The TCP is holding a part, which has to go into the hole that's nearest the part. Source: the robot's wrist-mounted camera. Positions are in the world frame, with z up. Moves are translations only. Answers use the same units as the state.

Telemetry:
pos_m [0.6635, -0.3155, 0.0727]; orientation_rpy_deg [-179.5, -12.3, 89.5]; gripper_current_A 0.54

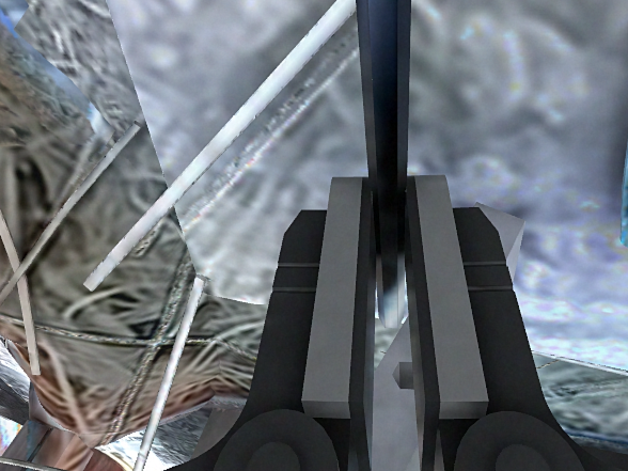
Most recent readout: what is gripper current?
0.54 A
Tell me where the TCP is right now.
[0.6635, -0.3155, 0.0727]
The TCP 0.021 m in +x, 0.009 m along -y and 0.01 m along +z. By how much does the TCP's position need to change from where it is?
[0.0210, -0.0090, 0.0100]
